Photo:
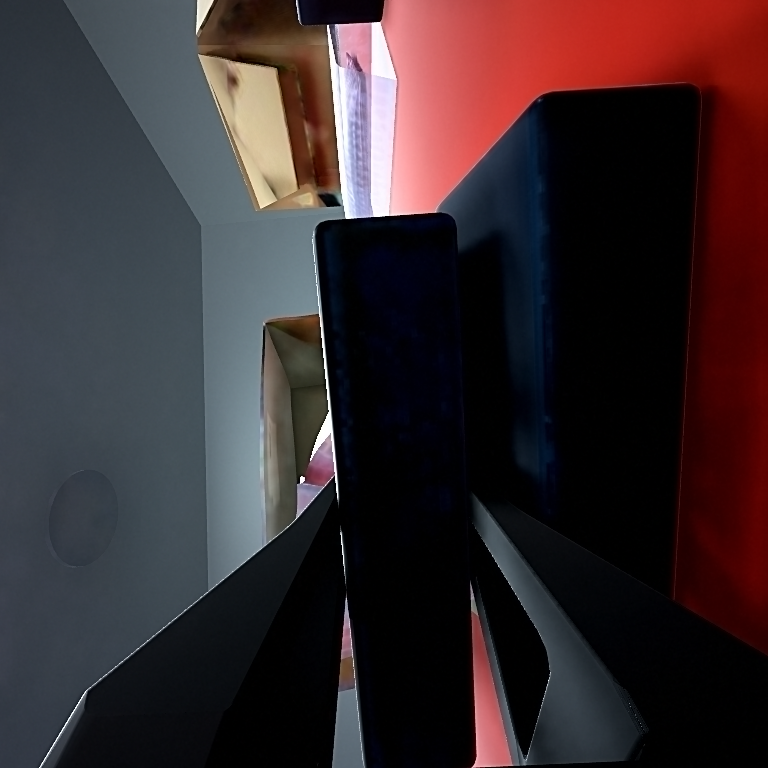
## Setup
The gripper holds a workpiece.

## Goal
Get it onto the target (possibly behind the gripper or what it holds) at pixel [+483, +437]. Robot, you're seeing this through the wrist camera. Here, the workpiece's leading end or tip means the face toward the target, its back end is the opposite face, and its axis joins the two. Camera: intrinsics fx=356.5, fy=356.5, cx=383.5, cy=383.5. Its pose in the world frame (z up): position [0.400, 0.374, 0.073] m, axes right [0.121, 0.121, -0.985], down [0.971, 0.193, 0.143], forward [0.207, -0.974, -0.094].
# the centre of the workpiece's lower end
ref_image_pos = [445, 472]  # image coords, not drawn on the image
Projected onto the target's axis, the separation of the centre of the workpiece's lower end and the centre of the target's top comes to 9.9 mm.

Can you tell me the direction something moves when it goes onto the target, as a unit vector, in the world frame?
[0.00, 0.00, -1.00]
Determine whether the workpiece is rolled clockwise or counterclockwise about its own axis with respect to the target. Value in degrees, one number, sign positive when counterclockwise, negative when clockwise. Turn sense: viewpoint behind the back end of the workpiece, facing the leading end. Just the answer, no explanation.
3.1
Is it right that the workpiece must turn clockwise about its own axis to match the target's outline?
Yes
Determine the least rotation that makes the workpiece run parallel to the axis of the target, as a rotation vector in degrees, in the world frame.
[-6, 3, 0]
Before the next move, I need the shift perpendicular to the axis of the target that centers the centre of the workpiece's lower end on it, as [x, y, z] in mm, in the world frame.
[-16.0, 12.6, 0.0]
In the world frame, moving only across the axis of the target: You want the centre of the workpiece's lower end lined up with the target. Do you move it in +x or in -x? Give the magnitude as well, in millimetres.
16.0 mm -x
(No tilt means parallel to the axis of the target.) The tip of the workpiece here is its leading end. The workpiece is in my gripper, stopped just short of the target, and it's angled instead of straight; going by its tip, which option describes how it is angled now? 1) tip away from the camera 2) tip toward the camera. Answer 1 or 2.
2
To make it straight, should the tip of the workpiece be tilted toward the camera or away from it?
The tip should be tilted 4.0° away from the camera.
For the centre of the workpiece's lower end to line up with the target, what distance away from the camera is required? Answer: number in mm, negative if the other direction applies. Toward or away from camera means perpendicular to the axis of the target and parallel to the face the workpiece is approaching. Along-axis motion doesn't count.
-18.2
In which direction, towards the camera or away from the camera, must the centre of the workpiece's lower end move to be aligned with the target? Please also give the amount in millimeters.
18.2 mm towards
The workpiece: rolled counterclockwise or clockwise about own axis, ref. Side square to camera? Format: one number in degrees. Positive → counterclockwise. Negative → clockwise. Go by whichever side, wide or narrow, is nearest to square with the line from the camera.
-23.3
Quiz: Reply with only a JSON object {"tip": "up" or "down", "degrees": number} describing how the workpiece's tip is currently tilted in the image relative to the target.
{"tip": "down", "degrees": 5.2}
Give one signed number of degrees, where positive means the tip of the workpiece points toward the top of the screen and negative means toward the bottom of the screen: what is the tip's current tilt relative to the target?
-5.2
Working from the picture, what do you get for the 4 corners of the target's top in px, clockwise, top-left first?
[533, 93], [553, 755], [463, 570], [432, 208]
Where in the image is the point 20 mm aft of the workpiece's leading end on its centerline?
[389, 476]
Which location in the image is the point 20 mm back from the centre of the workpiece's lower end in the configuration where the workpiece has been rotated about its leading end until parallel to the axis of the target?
[390, 481]
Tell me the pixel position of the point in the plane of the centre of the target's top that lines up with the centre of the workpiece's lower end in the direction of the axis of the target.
[472, 467]
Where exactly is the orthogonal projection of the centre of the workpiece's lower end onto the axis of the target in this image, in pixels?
[452, 442]
